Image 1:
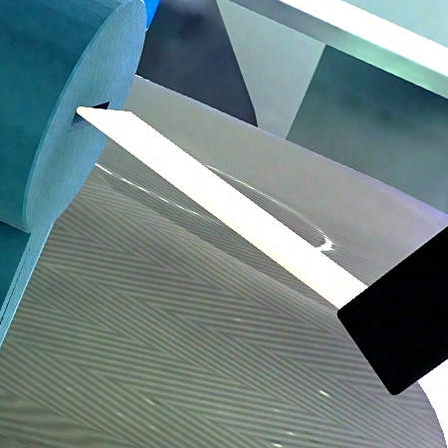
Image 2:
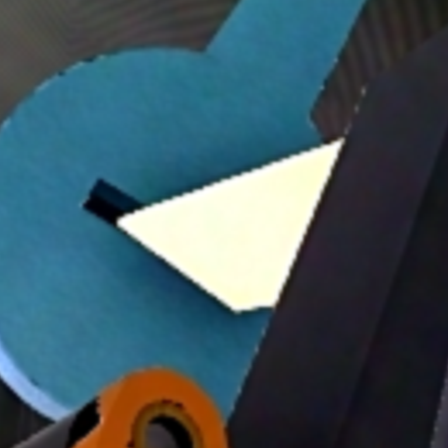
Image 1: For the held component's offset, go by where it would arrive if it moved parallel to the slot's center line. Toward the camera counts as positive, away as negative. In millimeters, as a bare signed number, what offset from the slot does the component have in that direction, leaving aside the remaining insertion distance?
4.4
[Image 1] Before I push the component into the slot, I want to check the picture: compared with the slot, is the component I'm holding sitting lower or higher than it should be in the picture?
higher
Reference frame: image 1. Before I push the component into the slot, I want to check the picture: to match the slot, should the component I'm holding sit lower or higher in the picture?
lower
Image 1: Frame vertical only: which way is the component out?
Toward the top
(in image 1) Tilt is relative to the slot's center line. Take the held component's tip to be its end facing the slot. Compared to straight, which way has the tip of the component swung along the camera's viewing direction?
Away from the camera
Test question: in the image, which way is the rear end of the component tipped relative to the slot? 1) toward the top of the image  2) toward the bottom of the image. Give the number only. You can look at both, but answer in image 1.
2
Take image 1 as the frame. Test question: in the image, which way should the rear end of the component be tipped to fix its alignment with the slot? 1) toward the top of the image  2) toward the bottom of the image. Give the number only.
1
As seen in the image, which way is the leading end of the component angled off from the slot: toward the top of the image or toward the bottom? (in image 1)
top
